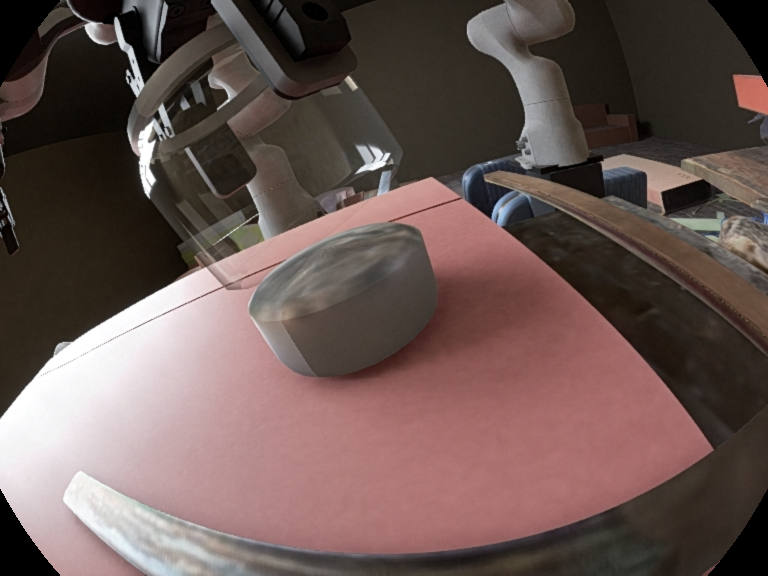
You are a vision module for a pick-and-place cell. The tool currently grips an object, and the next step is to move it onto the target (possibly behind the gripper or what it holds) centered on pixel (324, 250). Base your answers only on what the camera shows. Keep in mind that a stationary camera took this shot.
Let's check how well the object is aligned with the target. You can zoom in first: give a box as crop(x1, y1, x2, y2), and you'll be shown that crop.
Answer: crop(100, 0, 520, 420)
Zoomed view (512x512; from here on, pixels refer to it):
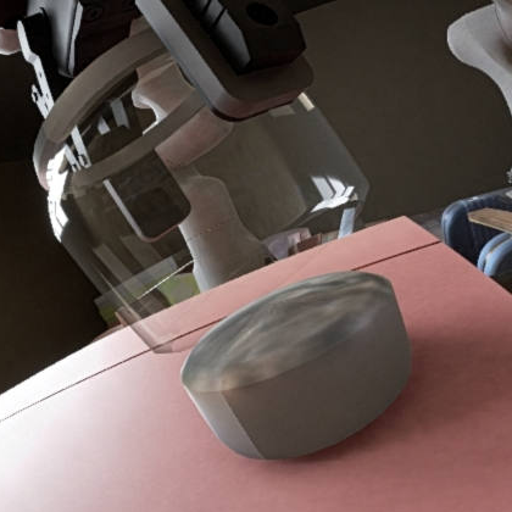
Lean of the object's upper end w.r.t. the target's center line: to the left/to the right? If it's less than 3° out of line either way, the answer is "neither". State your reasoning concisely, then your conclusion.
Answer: Lower end at [261, 268]
50 mm back along its center line: [158, 133]
If it were straight, that would be at [196, 111]
The difference has a component of 43.6 px to the left
At about 3.66 px/mm, that's 43.6 / 3.66 = 11.9 mm
Its upper end leans asin(11.9 / 50) = 14° that way, so its lower end points to the right
Answer: Left
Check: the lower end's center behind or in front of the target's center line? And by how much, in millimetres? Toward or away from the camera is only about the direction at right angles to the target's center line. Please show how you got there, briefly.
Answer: Lower end at [261, 268], target at [273, 305]
Gap along the axis ≈ 11.9 mm
Pushed straight on, it lands at [278, 304]
Its miss has a component of 1.3 px toward the viewer
Scale that way ≈ 0.84 px/mm
Offset = 1.3 / 0.84 = 1.5 mm
Answer: 1.5 mm in front
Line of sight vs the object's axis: 81°
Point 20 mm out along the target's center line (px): [246, 244]
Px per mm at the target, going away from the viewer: 0.8
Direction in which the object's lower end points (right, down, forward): [0.54, 0.71, 0.45]
